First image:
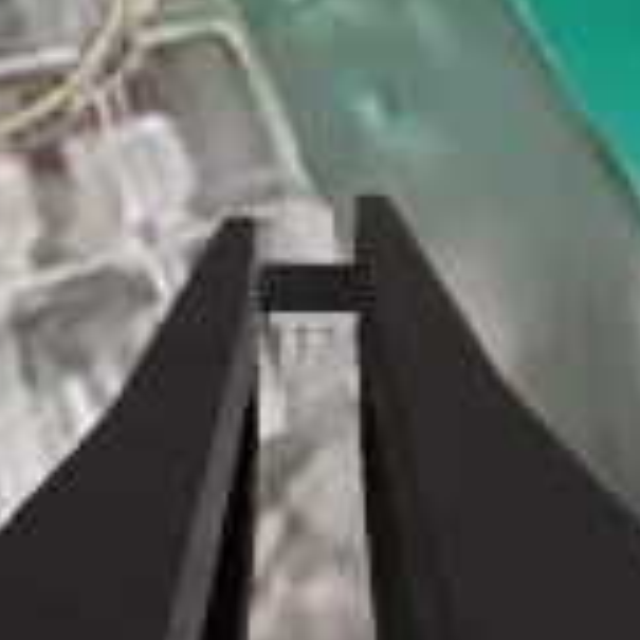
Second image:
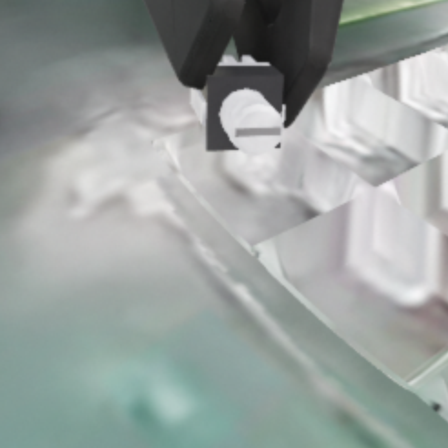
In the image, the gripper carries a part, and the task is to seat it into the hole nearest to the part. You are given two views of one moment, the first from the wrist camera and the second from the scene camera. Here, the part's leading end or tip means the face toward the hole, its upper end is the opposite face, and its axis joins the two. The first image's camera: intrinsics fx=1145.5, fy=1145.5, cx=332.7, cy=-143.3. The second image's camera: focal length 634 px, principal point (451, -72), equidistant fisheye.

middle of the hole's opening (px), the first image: (267, 295)
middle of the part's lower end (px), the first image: (293, 306)
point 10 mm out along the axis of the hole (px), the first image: (293, 256)
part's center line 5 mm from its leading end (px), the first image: (304, 296)
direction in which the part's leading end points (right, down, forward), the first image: [-0.25, 0.52, 0.82]
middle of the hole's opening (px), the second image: (258, 167)
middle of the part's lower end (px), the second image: (239, 143)
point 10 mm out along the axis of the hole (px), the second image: (259, 99)
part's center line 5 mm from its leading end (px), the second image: (240, 106)
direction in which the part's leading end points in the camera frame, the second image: [-0.10, 0.99, 0.02]
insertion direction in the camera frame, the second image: [-0.14, 0.97, 0.20]
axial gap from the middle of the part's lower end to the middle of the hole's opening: 3 mm
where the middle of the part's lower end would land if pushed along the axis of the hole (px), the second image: (239, 160)
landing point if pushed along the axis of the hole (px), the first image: (286, 316)
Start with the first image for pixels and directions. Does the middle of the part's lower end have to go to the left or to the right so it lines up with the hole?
left
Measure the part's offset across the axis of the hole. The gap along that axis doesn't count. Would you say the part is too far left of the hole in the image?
No
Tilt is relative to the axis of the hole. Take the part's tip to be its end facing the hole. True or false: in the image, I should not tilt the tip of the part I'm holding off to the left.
False
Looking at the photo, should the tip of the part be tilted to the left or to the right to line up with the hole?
To the left.
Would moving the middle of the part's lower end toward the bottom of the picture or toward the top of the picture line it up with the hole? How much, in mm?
2 mm up
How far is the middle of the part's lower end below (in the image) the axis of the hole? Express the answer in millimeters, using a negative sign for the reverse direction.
2
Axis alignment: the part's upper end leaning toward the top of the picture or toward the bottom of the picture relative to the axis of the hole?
down
